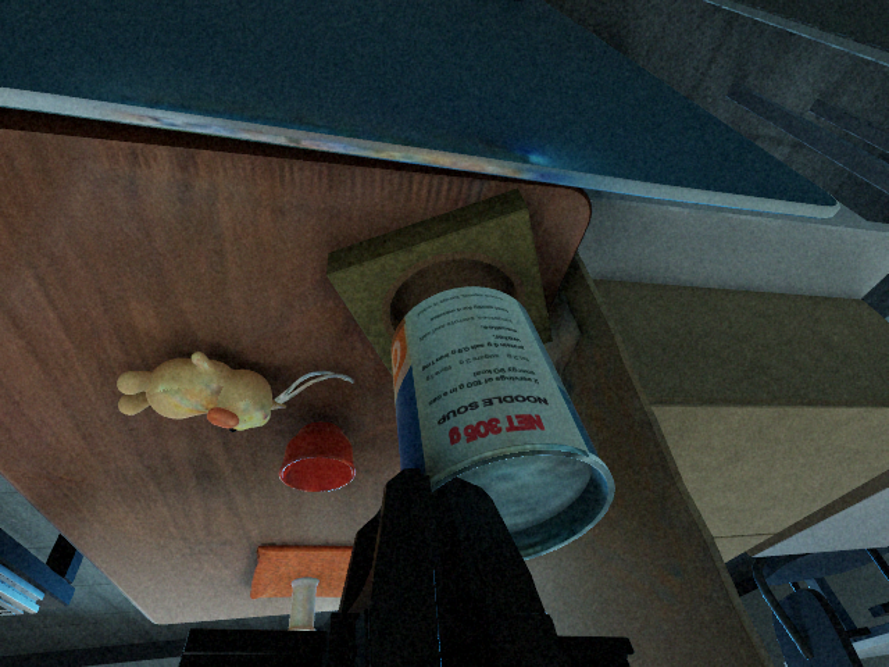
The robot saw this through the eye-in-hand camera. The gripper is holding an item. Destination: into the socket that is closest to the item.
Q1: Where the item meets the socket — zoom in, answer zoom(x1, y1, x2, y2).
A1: zoom(280, 110, 700, 530)
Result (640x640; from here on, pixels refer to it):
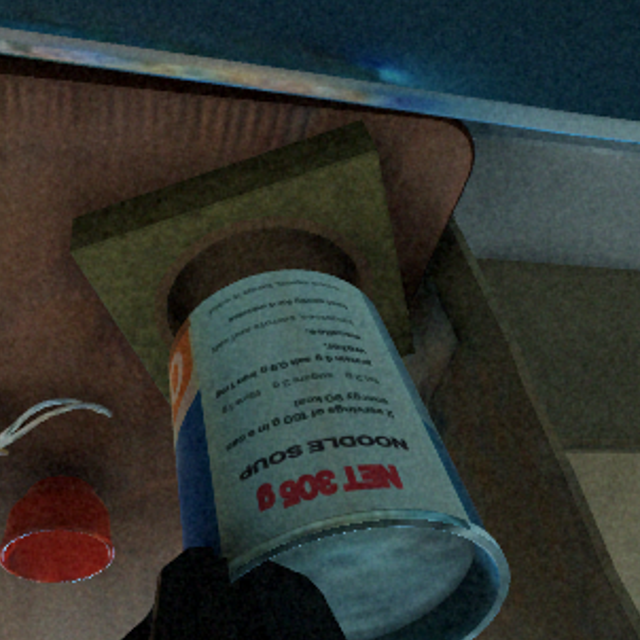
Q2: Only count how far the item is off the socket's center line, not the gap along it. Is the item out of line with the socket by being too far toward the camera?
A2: Yes
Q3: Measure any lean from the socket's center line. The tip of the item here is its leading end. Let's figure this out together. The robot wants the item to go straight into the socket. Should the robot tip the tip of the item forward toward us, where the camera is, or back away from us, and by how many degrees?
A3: Forward toward us, 6 degrees.
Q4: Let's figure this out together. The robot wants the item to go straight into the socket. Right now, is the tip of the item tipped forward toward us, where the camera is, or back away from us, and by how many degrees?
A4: Back away from us, 6 degrees.
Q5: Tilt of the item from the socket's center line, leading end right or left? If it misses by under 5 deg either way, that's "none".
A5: none
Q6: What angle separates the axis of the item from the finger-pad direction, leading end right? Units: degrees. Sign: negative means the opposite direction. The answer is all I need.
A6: -1
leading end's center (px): (278, 361)
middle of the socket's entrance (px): (265, 308)
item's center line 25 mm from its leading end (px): (296, 424)
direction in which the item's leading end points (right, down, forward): [-0.15, -0.62, 0.77]
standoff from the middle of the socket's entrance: 28.6 mm
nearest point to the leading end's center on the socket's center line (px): (279, 374)
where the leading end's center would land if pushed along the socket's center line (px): (264, 295)
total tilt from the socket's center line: 6 deg
